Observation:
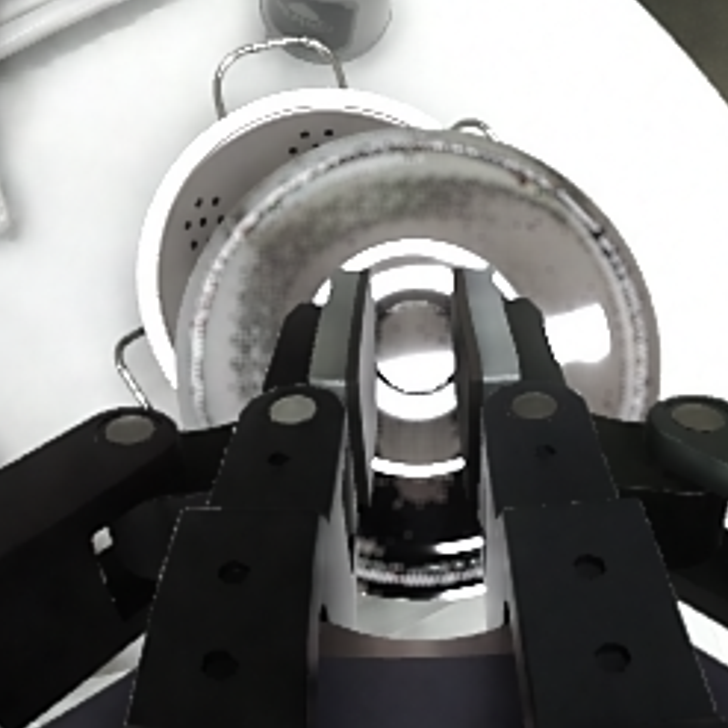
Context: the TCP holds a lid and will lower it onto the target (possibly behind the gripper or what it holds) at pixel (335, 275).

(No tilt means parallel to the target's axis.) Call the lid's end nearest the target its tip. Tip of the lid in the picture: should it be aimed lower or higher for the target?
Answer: higher

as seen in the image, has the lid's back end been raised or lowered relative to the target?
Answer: it's been raised.

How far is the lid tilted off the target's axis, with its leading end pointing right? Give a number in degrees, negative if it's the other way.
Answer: 11

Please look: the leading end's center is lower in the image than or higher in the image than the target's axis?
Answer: Lower

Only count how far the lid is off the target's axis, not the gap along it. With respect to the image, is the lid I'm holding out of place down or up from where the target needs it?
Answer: down
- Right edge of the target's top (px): (526, 283)
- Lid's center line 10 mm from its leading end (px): (416, 352)
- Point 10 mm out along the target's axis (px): (339, 269)
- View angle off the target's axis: 9 degrees

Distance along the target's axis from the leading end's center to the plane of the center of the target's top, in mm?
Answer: Can't tell exactly from nearly end-on: probably 31 to 51 mm. A side view would settle it.
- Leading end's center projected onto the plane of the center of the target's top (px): (385, 359)
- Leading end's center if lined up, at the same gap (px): (352, 248)
